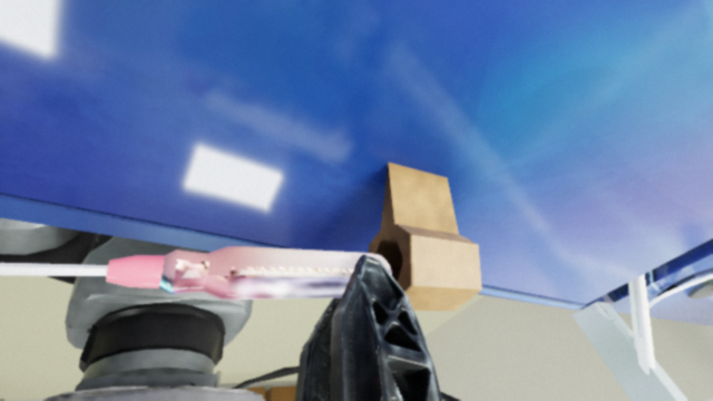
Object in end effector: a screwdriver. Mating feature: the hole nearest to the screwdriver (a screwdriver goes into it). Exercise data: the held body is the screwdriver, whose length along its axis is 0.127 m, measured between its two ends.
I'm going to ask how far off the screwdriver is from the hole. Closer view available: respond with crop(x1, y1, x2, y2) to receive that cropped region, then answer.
crop(170, 131, 440, 401)
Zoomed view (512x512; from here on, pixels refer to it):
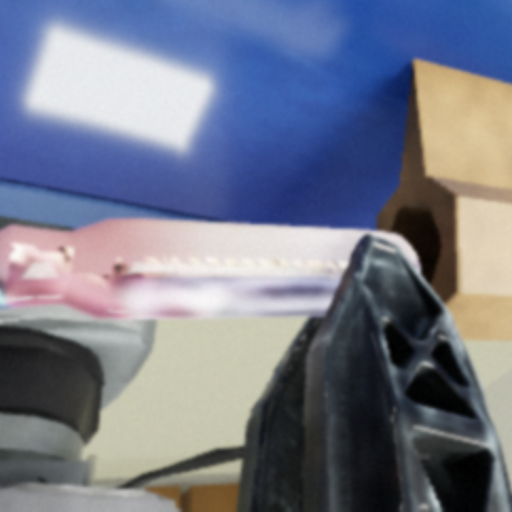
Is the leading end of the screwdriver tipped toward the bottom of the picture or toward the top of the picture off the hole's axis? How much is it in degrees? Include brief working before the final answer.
Leading end at [403, 273]
50 mm back along its center line: [176, 268]
If it were straight, that would be at [167, 255]
The difference has a component of 11.1 px toward the bottom of the picture
At about 5.95 px/mm, that's 11.1 / 5.95 = 1.9 mm
Its tail end leans asin(1.9 / 50) = 2° that way, so its leading end points toward the top of the picture
=> 2° up
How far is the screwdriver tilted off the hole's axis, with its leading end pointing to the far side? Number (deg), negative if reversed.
8
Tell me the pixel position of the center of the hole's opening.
[411, 249]
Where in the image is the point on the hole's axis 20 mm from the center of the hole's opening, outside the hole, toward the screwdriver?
[329, 241]
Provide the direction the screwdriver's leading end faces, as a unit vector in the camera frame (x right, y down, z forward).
[0.82, 0.15, 0.56]
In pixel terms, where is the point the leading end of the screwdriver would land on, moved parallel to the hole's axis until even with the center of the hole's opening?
[410, 273]
